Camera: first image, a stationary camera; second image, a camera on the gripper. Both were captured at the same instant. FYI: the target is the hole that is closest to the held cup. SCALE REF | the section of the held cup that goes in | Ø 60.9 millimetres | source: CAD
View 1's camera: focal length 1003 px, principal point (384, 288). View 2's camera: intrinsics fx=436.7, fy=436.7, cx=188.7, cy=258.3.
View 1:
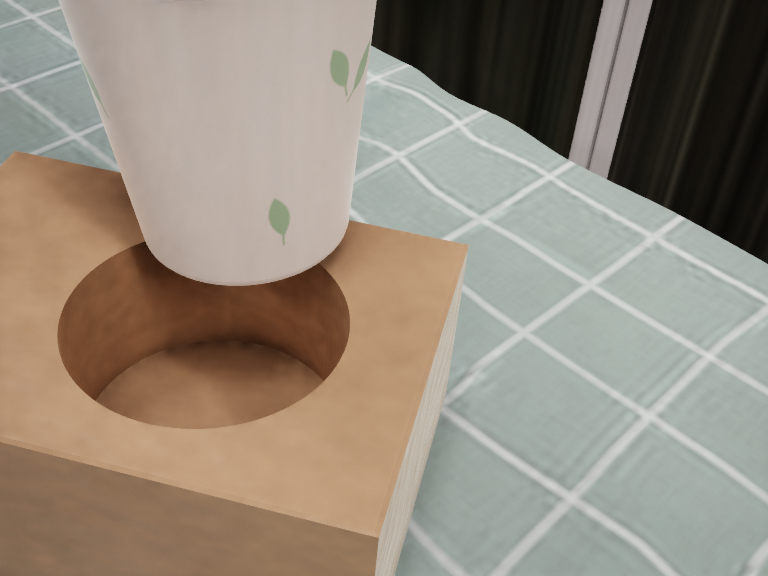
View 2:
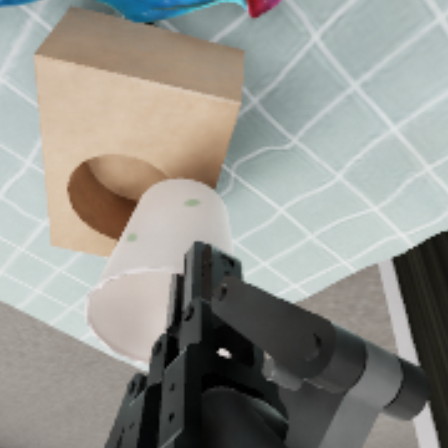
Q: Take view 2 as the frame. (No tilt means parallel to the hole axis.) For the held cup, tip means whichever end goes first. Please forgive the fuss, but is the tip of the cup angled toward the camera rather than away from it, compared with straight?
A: No

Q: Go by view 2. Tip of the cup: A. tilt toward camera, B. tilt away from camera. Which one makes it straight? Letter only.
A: A

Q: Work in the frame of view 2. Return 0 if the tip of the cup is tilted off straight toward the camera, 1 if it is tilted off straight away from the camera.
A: 1

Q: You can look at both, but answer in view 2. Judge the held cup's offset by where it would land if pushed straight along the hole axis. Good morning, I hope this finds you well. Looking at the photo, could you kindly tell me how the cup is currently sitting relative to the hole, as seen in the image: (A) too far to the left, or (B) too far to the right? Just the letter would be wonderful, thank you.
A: B

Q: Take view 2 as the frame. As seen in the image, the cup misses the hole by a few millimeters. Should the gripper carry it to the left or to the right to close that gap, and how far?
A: To the left, 33.5 mm

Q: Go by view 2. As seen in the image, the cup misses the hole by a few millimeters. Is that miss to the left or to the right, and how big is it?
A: To the right, 33.5 mm
